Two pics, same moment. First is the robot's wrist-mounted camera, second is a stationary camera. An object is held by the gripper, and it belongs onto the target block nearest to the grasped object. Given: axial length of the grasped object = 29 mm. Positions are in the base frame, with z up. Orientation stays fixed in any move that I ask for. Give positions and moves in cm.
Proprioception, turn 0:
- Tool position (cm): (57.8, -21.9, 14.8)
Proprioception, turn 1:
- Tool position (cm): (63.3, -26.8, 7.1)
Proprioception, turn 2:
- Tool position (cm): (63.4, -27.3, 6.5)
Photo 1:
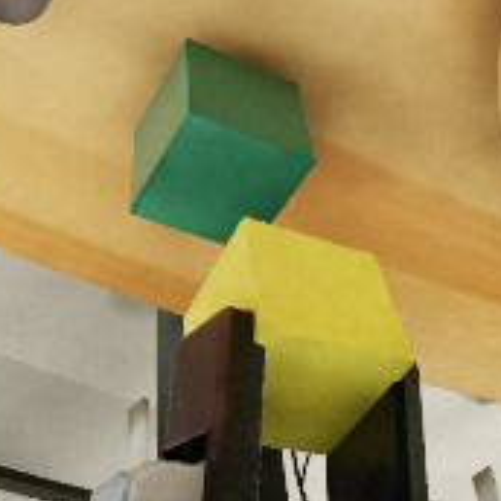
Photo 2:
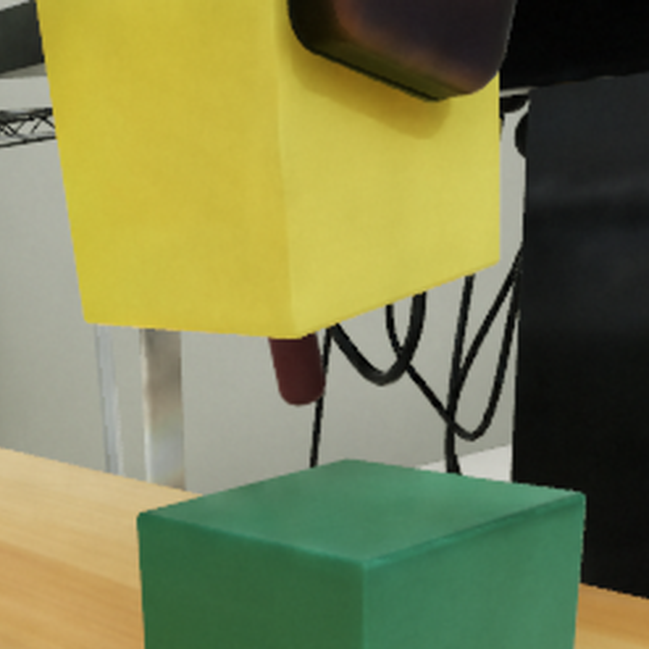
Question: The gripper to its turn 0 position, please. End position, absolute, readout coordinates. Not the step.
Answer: (57.8, -21.9, 14.8)
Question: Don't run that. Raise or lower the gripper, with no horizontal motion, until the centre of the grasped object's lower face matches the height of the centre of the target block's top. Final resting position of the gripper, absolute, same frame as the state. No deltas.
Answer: (63.4, -27.3, 4.8)
